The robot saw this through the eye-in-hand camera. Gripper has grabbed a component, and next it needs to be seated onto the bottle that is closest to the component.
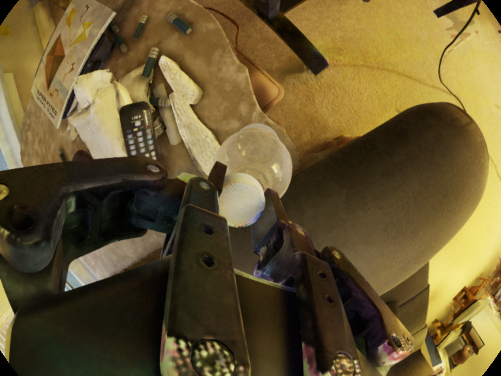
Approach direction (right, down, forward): [0.06, -0.36, 0.93]

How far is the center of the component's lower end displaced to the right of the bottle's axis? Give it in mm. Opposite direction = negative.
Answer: -5.1

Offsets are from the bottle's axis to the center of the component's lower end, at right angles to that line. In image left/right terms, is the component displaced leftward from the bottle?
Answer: Yes
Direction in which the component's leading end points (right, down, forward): [-0.05, -0.38, 0.92]
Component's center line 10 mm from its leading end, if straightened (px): (235, 204)
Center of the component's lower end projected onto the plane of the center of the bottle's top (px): (240, 190)
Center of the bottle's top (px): (248, 191)
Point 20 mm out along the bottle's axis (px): (245, 206)
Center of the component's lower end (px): (238, 197)

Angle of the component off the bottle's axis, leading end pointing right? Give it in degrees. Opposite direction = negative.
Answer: -6.6

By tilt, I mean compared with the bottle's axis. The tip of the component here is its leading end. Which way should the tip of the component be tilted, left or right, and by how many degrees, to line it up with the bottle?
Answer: Right, 6.6 degrees
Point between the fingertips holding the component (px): (239, 191)
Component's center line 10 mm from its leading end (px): (238, 205)
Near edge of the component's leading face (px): (243, 173)
